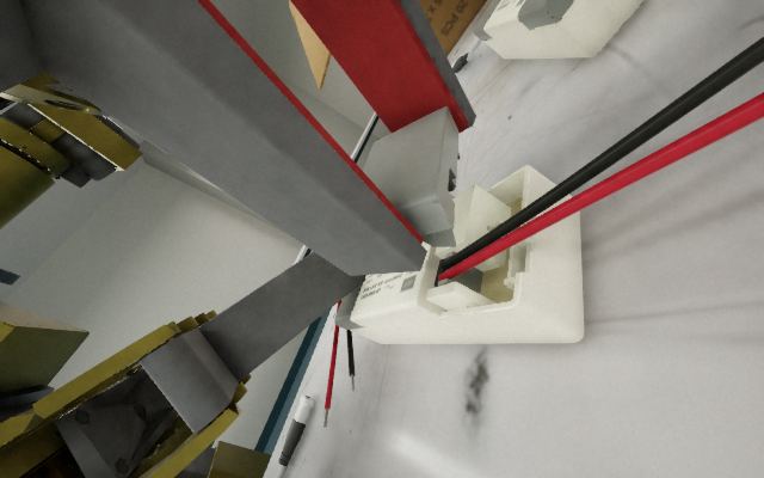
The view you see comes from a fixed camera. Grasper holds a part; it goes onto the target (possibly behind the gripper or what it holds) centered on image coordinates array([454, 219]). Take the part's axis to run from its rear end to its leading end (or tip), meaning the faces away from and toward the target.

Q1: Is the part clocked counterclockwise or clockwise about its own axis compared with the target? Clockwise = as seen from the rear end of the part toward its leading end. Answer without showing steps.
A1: Counterclockwise
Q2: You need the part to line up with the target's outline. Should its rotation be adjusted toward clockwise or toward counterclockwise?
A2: It should be adjusted toward clockwise.
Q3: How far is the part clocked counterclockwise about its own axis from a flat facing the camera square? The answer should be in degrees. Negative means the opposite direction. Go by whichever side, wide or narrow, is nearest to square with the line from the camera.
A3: -28
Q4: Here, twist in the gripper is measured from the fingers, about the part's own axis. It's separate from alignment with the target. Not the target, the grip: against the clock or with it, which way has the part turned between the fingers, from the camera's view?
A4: against
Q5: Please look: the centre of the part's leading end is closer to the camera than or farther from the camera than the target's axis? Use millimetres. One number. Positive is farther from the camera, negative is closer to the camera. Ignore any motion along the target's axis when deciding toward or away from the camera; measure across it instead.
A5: 2.8
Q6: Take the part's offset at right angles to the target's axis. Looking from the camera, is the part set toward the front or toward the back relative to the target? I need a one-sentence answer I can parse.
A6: It is set toward the back.
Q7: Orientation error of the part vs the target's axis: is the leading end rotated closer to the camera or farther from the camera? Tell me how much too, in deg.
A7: 19 degrees farther
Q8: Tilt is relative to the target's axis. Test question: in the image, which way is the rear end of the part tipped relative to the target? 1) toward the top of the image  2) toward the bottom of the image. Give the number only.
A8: 1
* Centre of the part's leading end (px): [423, 208]
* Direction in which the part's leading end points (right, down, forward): [0.55, 0.61, 0.57]
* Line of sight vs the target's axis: 65 degrees
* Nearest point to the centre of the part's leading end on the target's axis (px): [430, 203]
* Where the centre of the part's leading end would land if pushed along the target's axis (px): [447, 222]
